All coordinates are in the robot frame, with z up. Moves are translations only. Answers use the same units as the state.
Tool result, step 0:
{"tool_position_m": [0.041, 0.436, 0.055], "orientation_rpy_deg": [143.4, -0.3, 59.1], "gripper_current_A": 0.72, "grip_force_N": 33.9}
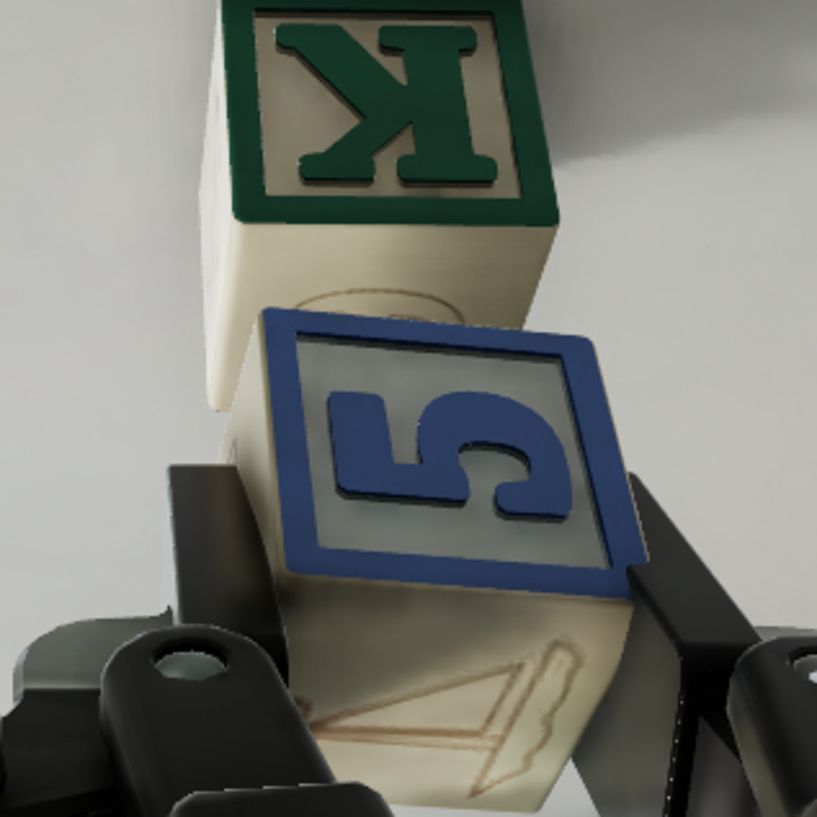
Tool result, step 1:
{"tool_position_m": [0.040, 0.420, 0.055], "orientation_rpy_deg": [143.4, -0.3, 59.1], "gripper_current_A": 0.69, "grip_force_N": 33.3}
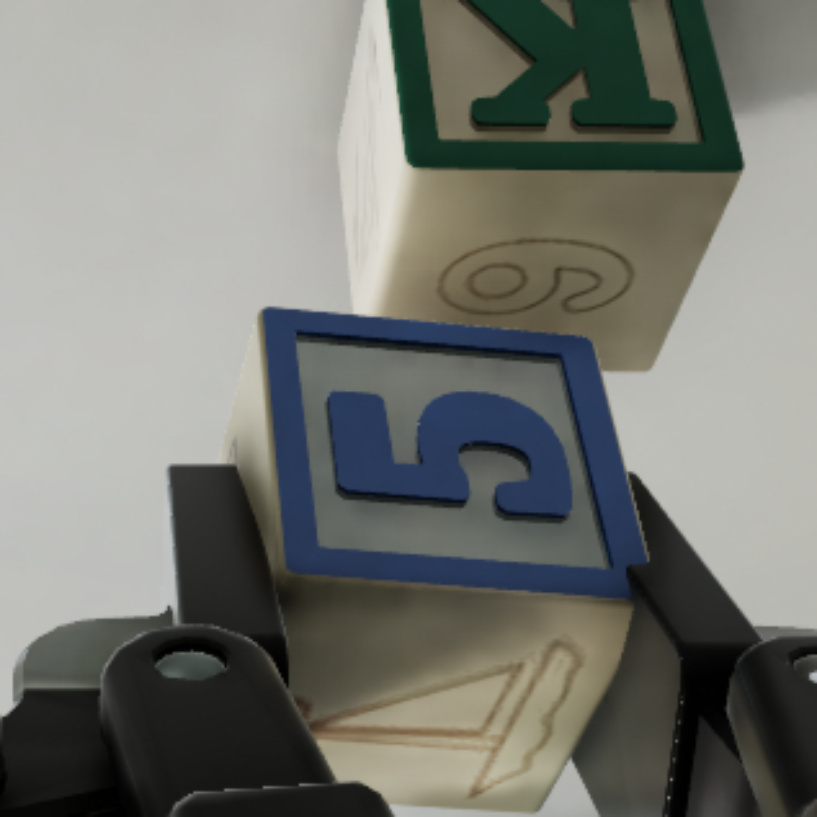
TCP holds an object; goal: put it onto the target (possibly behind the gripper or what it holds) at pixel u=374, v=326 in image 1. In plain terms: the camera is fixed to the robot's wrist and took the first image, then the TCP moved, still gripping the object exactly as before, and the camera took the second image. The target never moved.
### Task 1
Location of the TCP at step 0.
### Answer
[0.041, 0.436, 0.055]
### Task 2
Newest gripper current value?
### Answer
0.69 A
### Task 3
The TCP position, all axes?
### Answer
[0.040, 0.420, 0.055]
